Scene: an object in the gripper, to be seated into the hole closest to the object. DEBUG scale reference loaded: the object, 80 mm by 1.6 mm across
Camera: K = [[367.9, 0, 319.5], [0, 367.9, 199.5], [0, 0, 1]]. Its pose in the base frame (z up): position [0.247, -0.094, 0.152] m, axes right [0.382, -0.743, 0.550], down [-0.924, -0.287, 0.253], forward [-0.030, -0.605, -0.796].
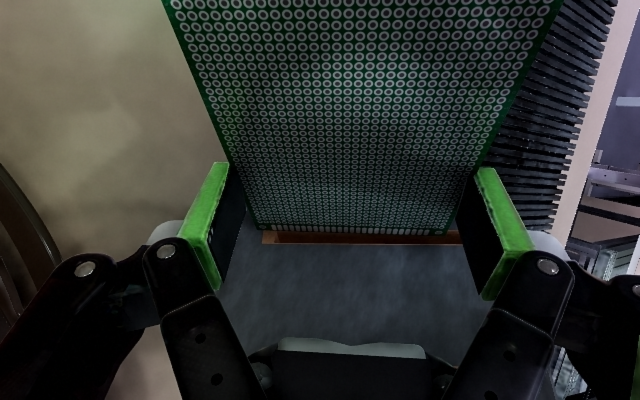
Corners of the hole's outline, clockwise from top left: (275, 230), (473, 231), (476, 244), (274, 243)
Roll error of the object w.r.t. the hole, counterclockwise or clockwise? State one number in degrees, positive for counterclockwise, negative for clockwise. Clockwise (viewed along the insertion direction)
-1
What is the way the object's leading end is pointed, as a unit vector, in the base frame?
[-0.50, -0.70, -0.50]
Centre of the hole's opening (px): (372, 237)
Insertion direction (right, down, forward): [0.07, 0.54, 0.84]
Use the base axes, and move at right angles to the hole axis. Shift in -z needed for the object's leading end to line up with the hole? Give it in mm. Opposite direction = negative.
-7
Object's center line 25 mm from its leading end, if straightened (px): (349, 199)
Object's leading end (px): (349, 231)
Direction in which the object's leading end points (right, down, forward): [0.05, 0.54, 0.84]
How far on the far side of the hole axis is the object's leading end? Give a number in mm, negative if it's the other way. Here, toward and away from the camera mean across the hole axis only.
1
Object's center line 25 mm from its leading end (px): (349, 200)
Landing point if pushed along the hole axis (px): (349, 233)
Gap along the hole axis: 1 mm
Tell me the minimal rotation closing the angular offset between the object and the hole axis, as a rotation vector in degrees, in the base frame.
[-1, 0, 0]
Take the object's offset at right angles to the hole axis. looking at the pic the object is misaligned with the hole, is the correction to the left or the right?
to the right
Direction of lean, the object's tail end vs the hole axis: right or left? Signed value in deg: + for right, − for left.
1
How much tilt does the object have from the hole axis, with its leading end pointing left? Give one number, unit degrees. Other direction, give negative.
1
